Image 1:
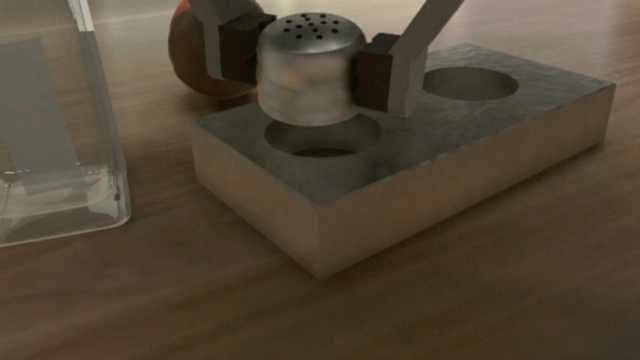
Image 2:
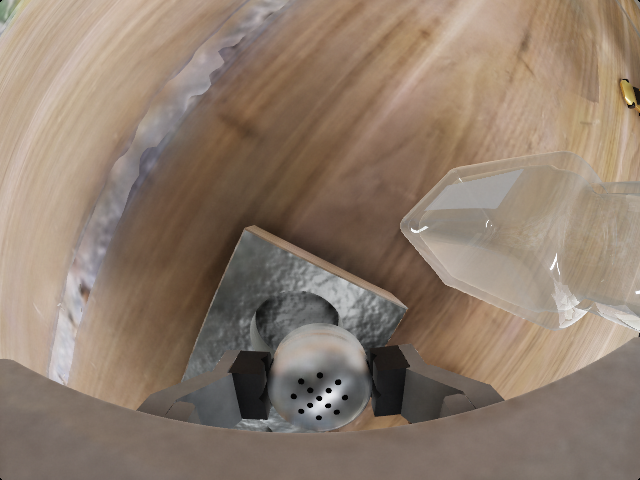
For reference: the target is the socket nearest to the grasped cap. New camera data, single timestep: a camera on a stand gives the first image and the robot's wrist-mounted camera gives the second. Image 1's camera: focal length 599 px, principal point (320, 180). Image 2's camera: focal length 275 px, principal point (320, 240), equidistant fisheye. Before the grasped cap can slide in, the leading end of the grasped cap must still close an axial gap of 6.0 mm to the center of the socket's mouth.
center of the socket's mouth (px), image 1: (323, 131)
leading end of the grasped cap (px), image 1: (313, 95)
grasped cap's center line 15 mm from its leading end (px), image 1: (311, 49)
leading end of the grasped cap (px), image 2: (320, 367)
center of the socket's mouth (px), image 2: (296, 335)
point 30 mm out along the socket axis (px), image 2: (296, 384)
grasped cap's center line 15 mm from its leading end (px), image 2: (319, 386)
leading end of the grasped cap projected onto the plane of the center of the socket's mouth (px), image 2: (318, 358)
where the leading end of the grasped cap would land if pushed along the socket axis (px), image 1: (313, 114)
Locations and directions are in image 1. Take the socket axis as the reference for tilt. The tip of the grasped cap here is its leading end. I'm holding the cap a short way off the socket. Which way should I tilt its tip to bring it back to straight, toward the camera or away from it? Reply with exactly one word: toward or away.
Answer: toward
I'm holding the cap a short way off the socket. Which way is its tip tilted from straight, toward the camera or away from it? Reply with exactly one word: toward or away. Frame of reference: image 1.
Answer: away
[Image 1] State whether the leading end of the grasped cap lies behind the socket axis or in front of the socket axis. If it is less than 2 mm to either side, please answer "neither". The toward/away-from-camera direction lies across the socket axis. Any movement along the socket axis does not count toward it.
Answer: behind
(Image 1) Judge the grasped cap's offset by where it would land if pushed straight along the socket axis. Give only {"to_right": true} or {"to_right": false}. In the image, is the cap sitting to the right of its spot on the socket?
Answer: {"to_right": false}
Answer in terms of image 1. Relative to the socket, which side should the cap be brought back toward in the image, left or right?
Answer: Right
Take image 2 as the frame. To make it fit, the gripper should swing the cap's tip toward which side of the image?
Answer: Left
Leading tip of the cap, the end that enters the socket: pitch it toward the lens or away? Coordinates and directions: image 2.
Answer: Toward the lens
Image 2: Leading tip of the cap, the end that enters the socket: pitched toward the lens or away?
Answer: Away
